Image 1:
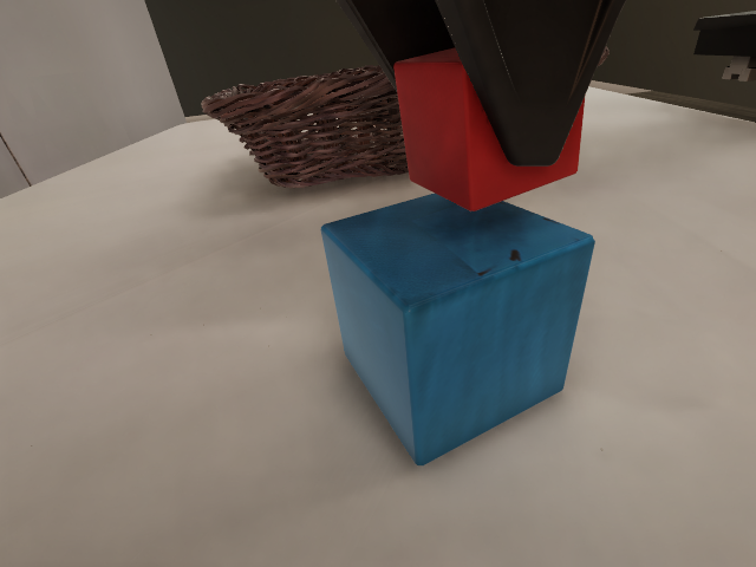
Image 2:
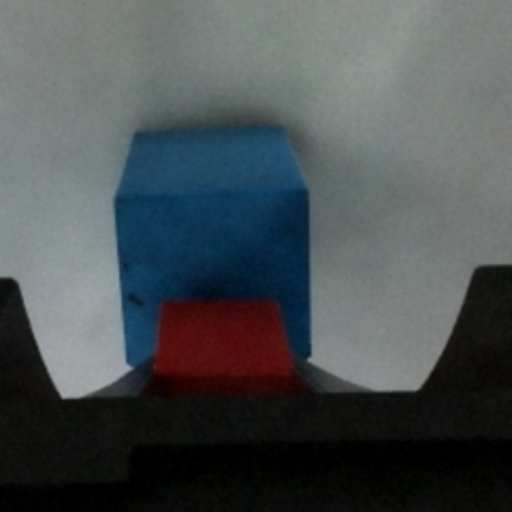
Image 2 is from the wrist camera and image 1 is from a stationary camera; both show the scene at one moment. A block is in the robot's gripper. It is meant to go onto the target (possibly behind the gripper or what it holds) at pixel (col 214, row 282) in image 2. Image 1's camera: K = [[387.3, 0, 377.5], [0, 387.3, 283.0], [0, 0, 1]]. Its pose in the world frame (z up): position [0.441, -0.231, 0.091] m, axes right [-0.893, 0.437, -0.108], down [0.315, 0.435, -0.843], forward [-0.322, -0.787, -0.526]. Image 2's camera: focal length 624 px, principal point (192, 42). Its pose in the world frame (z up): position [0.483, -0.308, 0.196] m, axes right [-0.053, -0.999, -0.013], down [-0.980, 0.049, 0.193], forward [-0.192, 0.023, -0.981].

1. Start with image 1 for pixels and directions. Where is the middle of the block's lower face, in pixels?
(487, 178)
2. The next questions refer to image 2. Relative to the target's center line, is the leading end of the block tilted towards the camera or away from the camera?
away
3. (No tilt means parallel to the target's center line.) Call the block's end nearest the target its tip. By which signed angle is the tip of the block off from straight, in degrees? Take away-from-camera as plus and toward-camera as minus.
+4.1°
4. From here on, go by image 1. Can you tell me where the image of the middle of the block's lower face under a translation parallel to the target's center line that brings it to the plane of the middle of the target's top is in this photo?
(485, 214)
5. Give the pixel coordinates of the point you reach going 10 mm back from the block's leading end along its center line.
(486, 137)
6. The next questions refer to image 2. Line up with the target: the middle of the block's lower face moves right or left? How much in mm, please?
left, 1 mm
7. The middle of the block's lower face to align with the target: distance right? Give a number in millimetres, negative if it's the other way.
-1
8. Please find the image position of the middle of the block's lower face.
(220, 355)
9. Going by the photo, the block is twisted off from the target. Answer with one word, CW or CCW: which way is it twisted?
CW
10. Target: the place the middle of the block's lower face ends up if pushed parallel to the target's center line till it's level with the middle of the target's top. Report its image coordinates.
(218, 330)
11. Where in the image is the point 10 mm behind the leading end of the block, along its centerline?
(221, 382)
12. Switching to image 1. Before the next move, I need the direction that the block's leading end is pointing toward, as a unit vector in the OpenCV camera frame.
[0.17, 0.82, 0.55]
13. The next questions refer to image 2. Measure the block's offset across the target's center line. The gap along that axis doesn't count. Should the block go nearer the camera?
Yes
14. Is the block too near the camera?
No
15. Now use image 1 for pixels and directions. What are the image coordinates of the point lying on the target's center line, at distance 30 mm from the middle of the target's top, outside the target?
(439, 98)
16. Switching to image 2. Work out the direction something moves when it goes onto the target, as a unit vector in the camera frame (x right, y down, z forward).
[0.01, -0.19, 0.98]
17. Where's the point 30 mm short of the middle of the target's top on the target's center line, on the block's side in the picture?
(218, 363)
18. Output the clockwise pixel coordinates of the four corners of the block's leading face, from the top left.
(161, 299), (277, 298), (277, 410), (163, 411)
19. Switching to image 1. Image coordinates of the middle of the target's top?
(442, 229)
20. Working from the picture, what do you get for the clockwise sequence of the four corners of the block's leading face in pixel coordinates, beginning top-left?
(408, 181), (498, 151), (579, 173), (471, 213)
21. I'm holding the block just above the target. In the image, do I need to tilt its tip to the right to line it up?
No
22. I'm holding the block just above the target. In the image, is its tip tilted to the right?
Yes
